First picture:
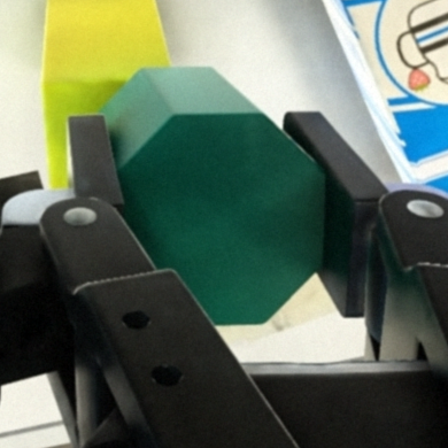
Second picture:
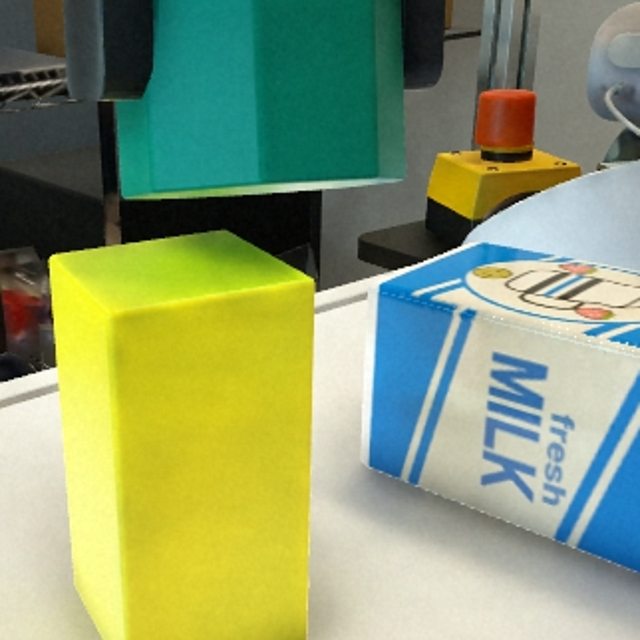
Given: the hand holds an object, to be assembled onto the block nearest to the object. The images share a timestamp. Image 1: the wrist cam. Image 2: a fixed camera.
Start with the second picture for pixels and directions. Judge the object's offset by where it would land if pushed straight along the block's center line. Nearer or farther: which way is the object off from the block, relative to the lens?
Farther

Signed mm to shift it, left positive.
12.6 mm

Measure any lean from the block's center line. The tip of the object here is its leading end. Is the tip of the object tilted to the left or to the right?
The tip is tilted to the right.

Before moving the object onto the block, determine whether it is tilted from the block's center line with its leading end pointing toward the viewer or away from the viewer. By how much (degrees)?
Toward, 15°

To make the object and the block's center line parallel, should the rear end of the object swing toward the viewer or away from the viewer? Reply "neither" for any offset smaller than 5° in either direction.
Toward
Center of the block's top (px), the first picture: (110, 138)
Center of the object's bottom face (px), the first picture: (177, 152)
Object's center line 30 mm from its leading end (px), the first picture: (207, 202)
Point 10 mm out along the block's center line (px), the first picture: (112, 162)
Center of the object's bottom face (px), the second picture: (261, 190)
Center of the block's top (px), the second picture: (173, 265)
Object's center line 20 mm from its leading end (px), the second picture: (255, 46)
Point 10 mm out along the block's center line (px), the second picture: (171, 195)
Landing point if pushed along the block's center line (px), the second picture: (261, 249)
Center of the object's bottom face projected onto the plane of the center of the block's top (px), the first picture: (172, 131)
